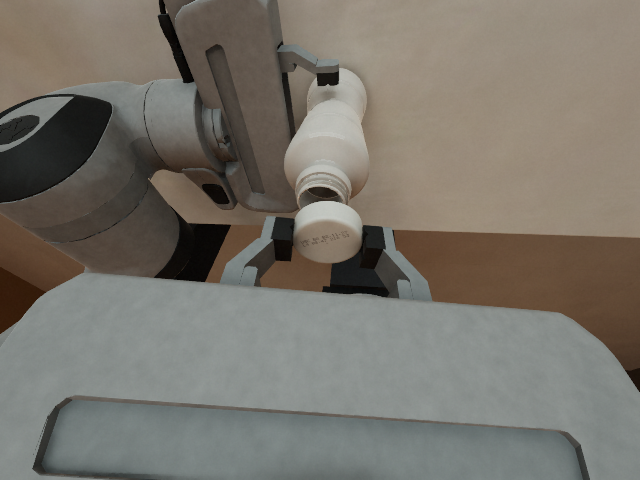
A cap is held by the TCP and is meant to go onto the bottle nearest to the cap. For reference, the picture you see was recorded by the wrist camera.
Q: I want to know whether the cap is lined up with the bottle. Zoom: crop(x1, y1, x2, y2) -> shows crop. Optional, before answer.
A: crop(220, 90, 400, 270)
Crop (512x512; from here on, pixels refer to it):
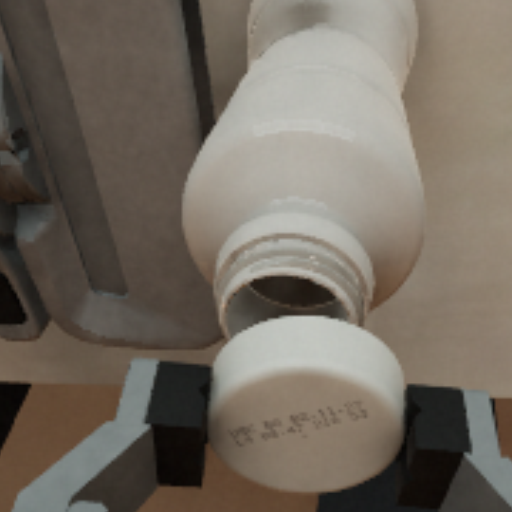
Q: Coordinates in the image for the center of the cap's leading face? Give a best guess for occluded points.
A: (306, 388)
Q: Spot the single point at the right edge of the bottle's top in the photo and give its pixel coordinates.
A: (356, 336)
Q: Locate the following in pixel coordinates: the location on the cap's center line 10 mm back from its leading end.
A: (304, 426)
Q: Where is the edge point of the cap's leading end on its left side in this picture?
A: (210, 379)
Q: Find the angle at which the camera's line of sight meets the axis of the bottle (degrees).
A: 42°
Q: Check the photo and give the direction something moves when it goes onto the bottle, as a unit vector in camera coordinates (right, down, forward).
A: [0.11, -0.76, 0.64]
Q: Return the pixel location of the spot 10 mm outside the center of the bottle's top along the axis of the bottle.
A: (282, 356)
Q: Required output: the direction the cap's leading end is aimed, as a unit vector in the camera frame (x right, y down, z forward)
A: [0.05, -0.75, 0.66]
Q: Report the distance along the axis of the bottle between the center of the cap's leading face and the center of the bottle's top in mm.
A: 29.8 mm
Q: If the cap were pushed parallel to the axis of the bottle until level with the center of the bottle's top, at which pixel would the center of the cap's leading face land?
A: (317, 293)
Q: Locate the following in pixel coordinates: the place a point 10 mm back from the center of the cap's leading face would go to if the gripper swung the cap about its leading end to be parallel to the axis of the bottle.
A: (302, 426)
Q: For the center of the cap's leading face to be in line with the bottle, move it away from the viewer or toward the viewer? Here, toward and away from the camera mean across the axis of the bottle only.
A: Away
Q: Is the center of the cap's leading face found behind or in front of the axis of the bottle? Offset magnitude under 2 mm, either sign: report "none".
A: In front
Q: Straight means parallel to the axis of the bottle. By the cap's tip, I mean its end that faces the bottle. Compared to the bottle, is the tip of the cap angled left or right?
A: Left.
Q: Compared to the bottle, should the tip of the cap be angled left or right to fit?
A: Right.
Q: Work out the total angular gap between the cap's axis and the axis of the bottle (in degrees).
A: 3°
